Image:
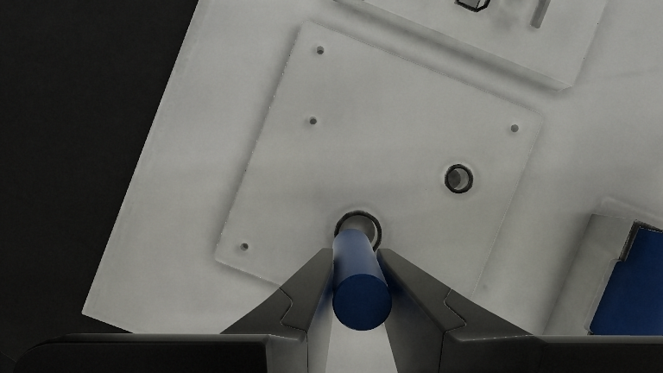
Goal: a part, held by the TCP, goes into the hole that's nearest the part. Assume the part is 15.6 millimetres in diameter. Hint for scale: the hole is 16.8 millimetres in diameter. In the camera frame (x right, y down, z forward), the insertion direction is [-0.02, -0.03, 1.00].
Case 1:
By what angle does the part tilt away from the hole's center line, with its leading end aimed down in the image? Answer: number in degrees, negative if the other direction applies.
-4
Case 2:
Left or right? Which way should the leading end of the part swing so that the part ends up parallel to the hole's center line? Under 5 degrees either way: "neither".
neither
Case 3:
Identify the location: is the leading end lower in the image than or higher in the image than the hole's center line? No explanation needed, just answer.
Lower
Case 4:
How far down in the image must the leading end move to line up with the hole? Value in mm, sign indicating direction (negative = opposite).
-4.0
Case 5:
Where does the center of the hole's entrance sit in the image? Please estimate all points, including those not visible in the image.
x=358, y=234
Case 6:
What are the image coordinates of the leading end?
x=351, y=246
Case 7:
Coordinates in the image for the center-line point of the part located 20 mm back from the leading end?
x=354, y=263
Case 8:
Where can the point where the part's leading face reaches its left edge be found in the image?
x=332, y=246
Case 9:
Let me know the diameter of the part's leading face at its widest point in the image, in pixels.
37
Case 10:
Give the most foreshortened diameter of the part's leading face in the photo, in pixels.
36
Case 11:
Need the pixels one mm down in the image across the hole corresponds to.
2.3
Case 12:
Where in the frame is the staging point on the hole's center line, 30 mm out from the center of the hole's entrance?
x=367, y=251
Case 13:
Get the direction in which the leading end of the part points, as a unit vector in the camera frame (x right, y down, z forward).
[0.01, -0.11, 0.99]
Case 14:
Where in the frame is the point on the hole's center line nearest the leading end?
x=359, y=236
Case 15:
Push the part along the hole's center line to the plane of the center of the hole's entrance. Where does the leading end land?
x=350, y=244
